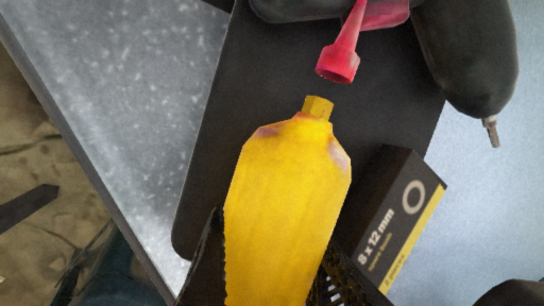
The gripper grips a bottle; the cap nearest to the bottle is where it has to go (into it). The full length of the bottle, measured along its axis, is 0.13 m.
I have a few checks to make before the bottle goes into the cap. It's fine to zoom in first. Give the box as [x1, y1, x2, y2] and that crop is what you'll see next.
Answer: [230, 10, 410, 190]
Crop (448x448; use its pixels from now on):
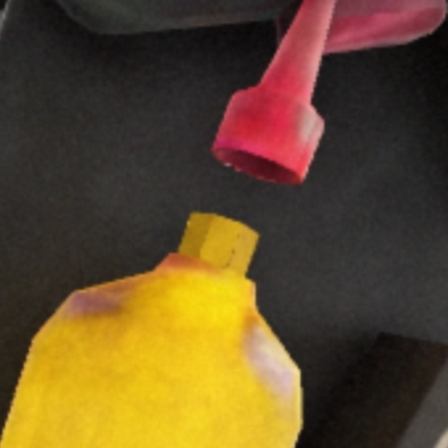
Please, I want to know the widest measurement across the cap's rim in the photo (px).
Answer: 83 px
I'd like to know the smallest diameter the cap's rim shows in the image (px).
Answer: 20 px
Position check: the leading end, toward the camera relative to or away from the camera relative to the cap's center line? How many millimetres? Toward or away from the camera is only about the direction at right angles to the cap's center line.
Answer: Can't tell exactly from this view: probably between 8.0 mm toward and 1.0 mm away. I'd look again from closer, or from another side.
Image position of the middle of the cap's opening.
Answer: x=256, y=165
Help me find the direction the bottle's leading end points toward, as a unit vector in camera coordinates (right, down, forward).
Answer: [0.33, -0.94, -0.03]
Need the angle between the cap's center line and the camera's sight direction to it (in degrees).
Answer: 77°
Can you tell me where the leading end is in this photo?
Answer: x=223, y=226
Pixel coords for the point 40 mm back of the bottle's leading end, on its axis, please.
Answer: x=159, y=408
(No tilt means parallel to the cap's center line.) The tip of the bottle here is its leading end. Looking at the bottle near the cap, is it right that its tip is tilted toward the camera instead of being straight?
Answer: No
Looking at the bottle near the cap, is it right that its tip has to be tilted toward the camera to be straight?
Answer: Yes
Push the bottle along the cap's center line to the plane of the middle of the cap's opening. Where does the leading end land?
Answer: x=250, y=161
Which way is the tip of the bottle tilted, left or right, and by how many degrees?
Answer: Left, 3 degrees
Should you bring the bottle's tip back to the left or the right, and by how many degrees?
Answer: The right, 3°
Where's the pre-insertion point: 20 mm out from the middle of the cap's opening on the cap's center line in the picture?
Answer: x=218, y=257
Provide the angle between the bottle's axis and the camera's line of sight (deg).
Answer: 76°
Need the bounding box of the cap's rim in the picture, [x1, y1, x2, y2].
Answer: [218, 148, 296, 181]
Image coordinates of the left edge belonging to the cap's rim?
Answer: x=218, y=151
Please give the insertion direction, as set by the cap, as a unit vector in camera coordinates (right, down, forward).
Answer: [0.36, -0.92, -0.15]
